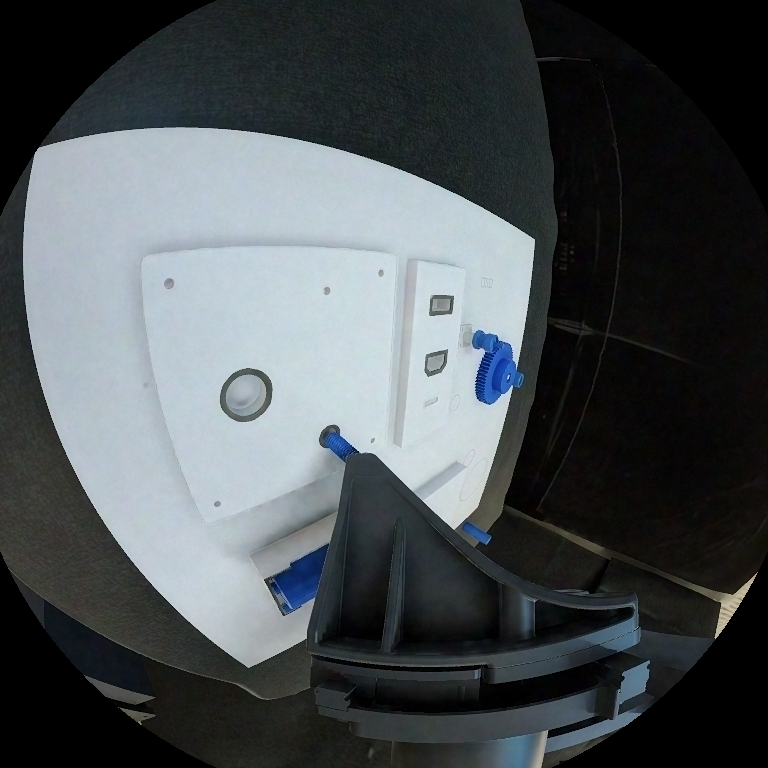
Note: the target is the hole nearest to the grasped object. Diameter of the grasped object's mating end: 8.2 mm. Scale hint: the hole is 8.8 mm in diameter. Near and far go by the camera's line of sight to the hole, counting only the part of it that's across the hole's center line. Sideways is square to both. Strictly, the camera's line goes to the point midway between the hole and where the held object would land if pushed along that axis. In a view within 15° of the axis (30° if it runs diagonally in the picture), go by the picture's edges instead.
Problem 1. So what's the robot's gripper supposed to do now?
Swing the grasped object's back end 3 degrees up in the image and 10 degrees closer to the camera, pivoting on its leading end. Then push it straight in.
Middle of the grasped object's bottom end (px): (331, 438)
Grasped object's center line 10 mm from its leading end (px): (344, 450)
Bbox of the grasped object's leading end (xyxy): [324, 431, 337, 445]
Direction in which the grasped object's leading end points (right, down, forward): [-0.71, -0.45, 0.54]
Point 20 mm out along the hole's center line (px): (354, 456)
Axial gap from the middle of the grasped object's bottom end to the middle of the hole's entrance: 1.7 mm
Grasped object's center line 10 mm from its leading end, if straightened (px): (343, 448)
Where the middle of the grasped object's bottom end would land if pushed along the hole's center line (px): (329, 437)
